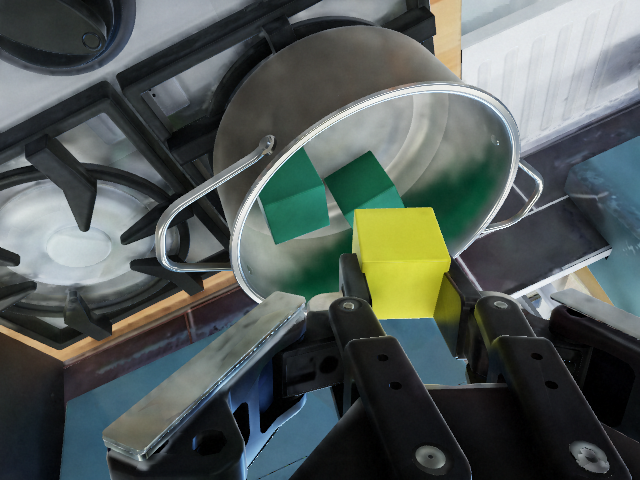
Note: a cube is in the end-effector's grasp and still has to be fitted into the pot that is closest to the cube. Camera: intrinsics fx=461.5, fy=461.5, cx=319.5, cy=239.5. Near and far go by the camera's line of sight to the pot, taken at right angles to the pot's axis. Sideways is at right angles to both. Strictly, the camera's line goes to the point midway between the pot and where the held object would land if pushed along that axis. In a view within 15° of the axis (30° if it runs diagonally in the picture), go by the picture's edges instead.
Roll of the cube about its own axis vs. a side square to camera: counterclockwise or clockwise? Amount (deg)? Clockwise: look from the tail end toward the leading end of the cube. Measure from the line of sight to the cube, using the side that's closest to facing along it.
Clockwise, 14.9 degrees

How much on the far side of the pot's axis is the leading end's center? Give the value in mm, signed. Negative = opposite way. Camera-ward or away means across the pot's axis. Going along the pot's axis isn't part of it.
-6.5

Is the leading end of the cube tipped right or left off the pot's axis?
Right

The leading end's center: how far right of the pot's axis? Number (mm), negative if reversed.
-0.3

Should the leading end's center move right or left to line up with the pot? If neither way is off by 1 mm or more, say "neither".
neither

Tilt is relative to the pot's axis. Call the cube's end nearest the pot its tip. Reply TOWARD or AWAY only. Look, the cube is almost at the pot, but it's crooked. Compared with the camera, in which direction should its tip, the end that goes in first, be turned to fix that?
TOWARD

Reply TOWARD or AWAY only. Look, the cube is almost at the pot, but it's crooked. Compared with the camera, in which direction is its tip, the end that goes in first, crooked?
AWAY
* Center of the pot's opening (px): (381, 222)
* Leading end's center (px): (389, 237)
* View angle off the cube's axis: 41.7 degrees
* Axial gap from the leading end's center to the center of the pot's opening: 12.4 mm
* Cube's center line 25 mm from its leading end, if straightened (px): (420, 287)
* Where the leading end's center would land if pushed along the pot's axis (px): (376, 215)
